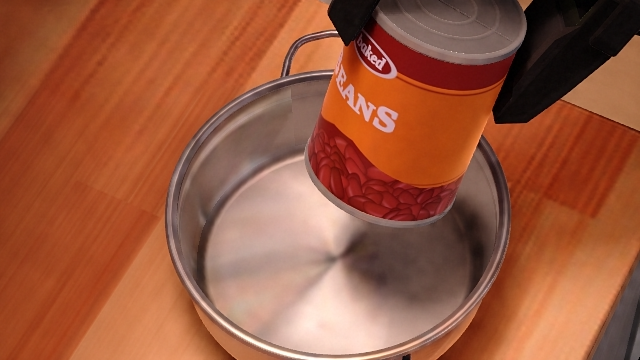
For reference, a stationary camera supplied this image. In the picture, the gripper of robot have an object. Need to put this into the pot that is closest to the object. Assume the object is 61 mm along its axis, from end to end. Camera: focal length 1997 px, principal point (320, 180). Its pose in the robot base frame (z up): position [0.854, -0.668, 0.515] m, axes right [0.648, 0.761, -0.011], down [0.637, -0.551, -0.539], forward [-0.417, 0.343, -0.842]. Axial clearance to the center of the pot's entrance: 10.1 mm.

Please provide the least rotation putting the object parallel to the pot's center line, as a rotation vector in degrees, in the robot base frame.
[23, 2, 0]
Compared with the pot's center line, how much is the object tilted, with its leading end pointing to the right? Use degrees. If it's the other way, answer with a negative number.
-16
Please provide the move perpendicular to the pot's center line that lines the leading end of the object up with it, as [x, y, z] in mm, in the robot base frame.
[-3.8, -12.6, 0.0]
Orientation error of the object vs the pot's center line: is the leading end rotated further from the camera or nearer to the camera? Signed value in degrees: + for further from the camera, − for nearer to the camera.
-17
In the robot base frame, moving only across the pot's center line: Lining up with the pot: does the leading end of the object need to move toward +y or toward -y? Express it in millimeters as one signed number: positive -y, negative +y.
13
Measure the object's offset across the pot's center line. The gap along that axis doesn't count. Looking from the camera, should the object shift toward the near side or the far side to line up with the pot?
Near side
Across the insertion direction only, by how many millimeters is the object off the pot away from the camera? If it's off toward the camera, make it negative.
+6 mm
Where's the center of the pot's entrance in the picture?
(337, 209)
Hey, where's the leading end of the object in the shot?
(379, 173)
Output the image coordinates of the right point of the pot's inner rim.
(501, 210)
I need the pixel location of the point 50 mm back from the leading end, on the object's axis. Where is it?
(433, 36)
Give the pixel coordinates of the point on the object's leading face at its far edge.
(373, 122)
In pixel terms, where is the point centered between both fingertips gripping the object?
(423, 49)
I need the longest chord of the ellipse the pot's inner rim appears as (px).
325 px
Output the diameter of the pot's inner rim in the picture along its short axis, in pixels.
275 px
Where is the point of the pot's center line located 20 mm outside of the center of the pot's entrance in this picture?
(336, 170)
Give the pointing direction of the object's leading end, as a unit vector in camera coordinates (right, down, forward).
[-0.27, 0.73, 0.63]
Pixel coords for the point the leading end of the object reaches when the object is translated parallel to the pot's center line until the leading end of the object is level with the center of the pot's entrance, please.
(379, 193)
